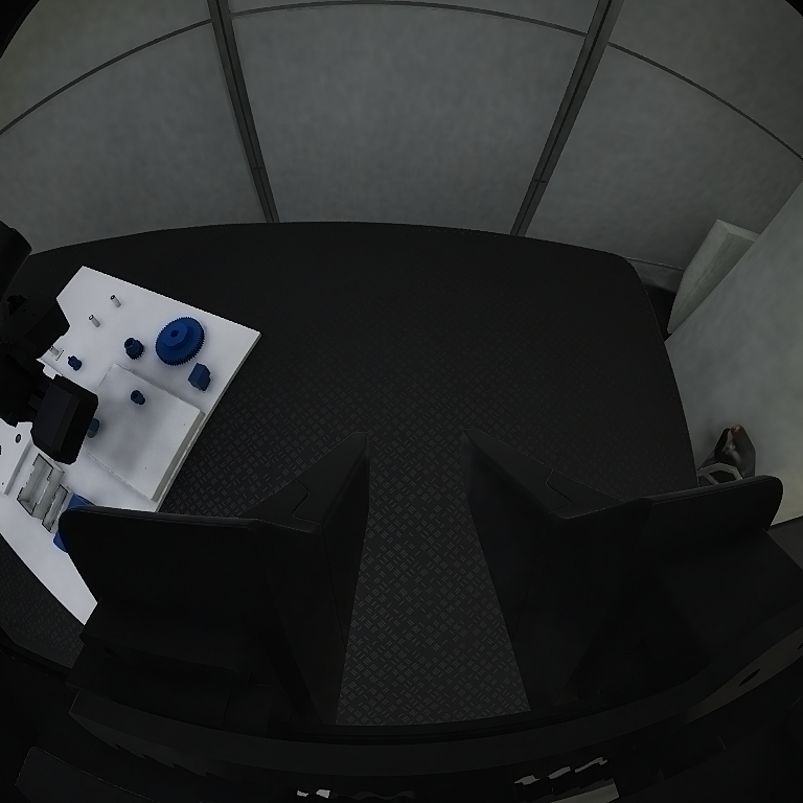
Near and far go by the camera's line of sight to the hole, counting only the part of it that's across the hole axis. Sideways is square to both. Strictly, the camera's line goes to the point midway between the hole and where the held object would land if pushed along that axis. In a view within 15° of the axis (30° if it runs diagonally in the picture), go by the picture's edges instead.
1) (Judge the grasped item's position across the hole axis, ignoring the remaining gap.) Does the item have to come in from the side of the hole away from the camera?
No
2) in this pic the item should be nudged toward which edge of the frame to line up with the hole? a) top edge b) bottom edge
b
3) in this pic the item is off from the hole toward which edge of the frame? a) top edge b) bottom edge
a
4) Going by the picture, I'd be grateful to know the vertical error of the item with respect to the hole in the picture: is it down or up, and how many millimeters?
Up, 7 mm
